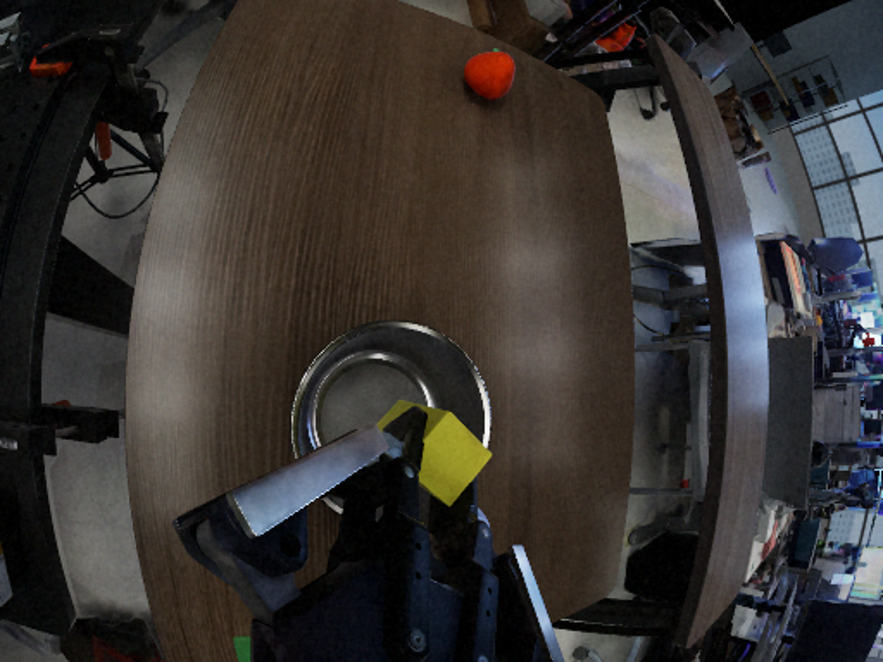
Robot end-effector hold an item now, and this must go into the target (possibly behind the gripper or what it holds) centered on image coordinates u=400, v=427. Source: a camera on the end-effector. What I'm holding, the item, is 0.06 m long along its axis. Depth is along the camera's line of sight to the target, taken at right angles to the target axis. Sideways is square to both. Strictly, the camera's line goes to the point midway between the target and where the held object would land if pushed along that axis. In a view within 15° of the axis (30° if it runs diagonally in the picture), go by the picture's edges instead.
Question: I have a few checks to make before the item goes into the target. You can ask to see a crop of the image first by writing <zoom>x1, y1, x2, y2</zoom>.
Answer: <zoom>150, 222, 590, 662</zoom>
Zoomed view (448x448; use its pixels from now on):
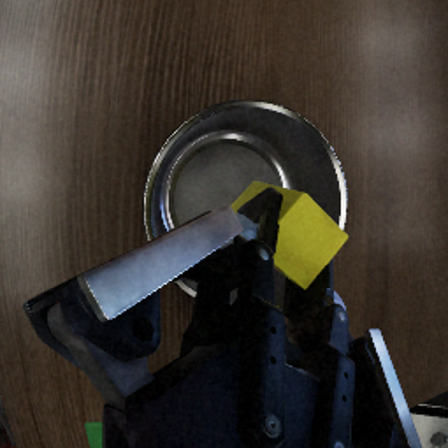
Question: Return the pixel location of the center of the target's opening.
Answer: (255, 209)
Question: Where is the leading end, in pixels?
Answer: (254, 217)
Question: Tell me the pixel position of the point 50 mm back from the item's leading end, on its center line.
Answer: (296, 237)
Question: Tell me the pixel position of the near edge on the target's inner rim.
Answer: (157, 167)
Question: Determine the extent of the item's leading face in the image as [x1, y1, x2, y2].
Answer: [217, 179, 290, 254]
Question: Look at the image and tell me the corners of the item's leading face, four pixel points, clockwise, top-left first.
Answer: (254, 179), (290, 215), (255, 254), (217, 219)
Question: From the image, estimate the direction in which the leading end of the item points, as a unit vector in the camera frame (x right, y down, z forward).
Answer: [-0.44, 0.09, 0.89]
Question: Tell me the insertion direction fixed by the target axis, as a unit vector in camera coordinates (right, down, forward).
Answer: [-0.45, 0.10, 0.89]
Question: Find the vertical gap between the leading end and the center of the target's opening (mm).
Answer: 2 mm
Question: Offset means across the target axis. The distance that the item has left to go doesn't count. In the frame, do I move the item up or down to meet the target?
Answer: up
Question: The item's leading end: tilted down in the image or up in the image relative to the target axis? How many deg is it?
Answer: up, 1.0°
